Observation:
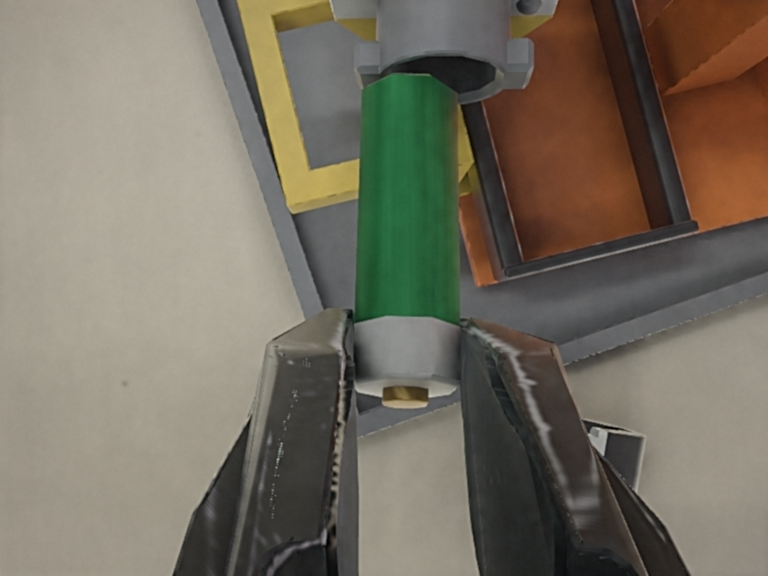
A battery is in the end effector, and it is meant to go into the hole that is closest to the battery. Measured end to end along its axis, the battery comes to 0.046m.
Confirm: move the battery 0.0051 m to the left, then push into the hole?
No. That move goes the wrong way. Swing the battery's back end 10.0° further from the camera, pivoting on its leading end. Shift the battery 0.0051 m to the right. Then push it straight in.
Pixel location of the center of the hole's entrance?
(442, 81)
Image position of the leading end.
(408, 97)
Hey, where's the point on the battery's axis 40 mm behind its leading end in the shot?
(405, 360)
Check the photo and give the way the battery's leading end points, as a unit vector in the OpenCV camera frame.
[0.02, -0.95, 0.31]
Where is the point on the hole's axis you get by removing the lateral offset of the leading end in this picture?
(442, 95)
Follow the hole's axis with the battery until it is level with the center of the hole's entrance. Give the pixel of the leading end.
(408, 83)
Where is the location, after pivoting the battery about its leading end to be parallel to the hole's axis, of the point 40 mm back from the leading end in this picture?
(405, 366)
